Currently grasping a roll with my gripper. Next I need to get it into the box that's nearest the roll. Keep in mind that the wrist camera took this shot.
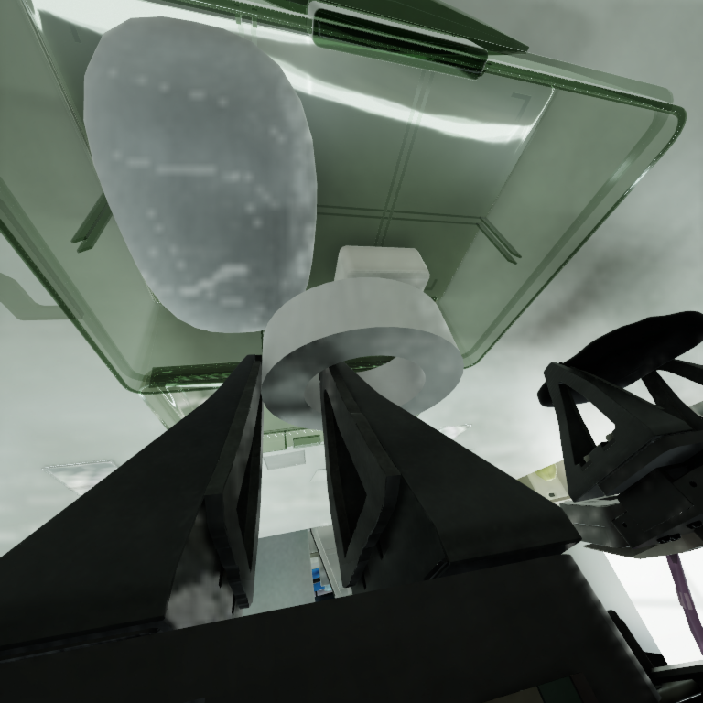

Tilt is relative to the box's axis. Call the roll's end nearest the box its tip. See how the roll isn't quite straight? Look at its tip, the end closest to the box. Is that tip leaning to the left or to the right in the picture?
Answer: Right
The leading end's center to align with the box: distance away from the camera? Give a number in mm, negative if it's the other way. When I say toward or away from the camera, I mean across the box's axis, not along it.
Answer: -24.2
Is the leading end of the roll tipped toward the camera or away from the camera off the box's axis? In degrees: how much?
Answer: Away, 4 degrees
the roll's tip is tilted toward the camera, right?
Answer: no
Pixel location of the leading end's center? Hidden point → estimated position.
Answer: (356, 344)
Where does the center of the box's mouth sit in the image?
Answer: (348, 287)
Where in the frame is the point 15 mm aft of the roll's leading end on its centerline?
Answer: (363, 376)
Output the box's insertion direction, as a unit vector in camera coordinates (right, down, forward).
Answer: [-0.20, -0.80, 0.57]
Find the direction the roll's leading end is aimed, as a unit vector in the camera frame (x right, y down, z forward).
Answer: [-0.15, -0.77, 0.62]
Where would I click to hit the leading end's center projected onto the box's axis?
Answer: (351, 298)
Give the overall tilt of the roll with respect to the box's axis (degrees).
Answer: 4 degrees
